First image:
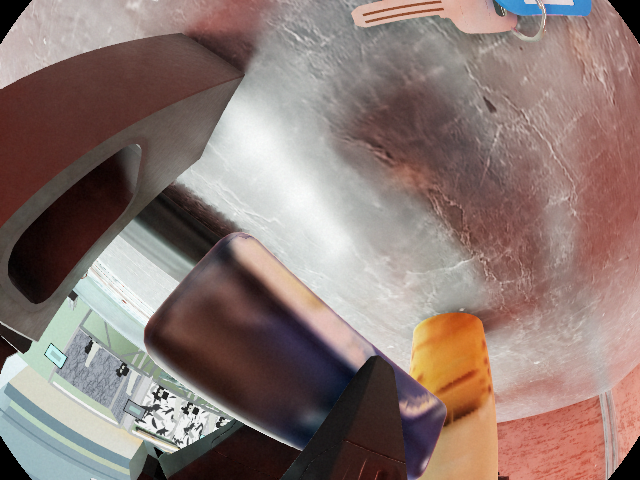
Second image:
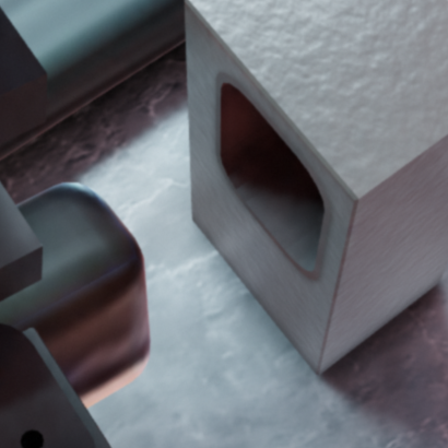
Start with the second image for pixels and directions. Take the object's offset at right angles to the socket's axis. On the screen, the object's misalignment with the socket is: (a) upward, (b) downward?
(a) upward
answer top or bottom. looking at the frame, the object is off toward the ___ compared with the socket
top
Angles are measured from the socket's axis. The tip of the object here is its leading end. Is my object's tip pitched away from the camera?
Yes.
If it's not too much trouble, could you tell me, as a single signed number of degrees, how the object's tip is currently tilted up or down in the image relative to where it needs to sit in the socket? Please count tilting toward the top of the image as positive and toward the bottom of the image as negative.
-6°
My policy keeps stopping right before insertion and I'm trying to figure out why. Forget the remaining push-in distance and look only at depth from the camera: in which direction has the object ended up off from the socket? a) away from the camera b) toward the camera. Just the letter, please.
a
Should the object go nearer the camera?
Yes
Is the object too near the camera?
No
